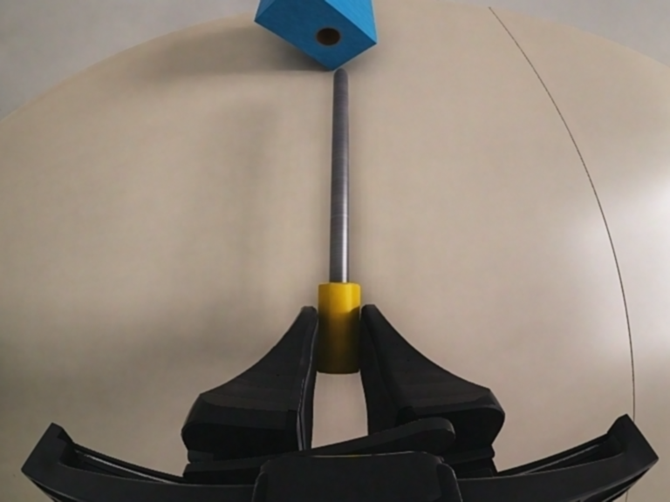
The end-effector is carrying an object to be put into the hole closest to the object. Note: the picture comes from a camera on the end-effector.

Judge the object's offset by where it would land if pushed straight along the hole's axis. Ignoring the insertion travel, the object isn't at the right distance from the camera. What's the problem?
It's too far from the camera.

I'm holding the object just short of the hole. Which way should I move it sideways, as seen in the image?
Left.

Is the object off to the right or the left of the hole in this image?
The right
